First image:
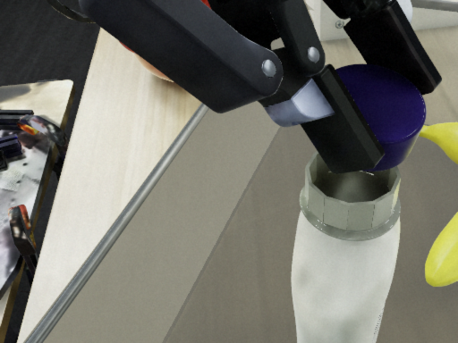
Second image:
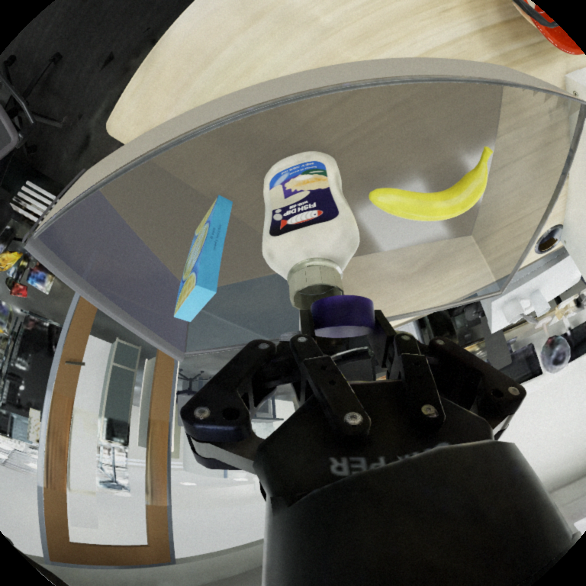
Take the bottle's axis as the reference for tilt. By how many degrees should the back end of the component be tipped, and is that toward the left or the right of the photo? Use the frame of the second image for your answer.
6°, toward the right.

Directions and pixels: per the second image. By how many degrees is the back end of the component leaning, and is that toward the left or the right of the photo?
6°, toward the left.

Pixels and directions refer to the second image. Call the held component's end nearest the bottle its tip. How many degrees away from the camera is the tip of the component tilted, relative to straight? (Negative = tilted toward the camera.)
-13°

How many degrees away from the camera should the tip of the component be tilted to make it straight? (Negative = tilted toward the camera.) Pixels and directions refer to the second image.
13°

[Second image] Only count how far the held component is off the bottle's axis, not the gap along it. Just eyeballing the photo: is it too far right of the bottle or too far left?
It's too far right.

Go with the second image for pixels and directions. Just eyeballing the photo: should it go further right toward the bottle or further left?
It should go further left.

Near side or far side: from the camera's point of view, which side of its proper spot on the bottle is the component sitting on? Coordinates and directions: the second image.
Near side

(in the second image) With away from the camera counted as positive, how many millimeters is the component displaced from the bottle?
-2.3 mm

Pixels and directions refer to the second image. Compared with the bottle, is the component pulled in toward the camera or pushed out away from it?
Pulled in
